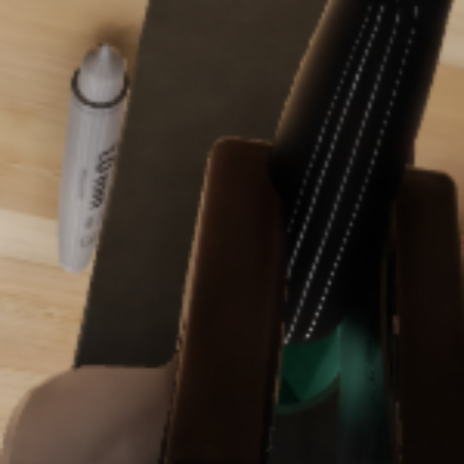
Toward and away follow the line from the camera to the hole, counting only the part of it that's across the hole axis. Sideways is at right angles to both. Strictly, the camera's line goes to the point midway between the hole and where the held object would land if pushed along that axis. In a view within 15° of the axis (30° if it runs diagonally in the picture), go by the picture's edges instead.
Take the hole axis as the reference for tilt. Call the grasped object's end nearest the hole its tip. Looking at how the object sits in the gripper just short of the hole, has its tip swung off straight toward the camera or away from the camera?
Its tip has swung 7° toward the camera.
